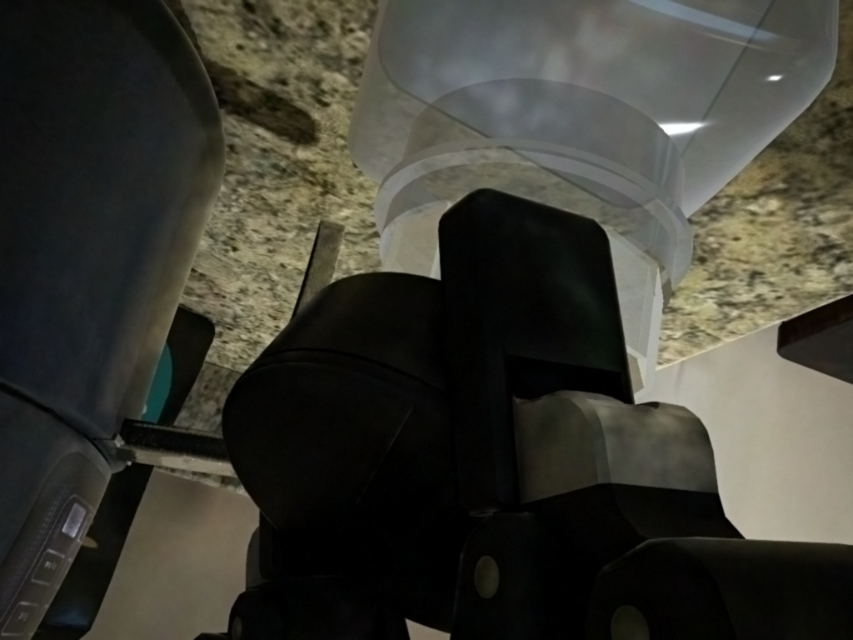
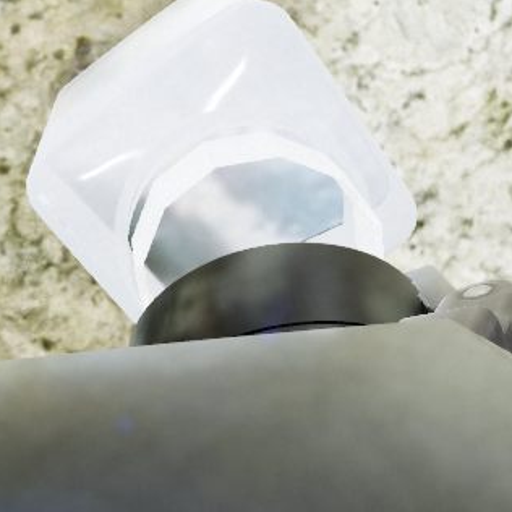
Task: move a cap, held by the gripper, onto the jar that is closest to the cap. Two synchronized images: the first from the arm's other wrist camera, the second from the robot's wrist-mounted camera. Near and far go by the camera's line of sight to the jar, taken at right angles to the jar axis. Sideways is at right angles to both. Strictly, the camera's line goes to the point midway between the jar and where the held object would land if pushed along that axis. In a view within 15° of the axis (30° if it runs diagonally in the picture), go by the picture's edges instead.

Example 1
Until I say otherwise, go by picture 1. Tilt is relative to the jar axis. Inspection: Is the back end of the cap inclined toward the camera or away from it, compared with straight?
The back end is inclined 20.3° toward the camera.
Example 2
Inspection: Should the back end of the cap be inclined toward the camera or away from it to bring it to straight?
The back end should be inclined 20.3° away from the camera.
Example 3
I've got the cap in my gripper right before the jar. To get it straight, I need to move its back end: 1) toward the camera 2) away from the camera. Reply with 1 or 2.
2
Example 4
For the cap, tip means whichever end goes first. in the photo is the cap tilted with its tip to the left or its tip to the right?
right
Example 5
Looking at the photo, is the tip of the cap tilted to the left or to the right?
To the right.
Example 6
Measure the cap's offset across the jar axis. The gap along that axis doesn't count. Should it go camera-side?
No.
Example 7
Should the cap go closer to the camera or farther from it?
Farther
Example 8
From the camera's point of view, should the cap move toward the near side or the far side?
Toward the far side.
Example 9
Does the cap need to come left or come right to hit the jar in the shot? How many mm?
Right, 7 mm
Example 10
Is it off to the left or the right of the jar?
left
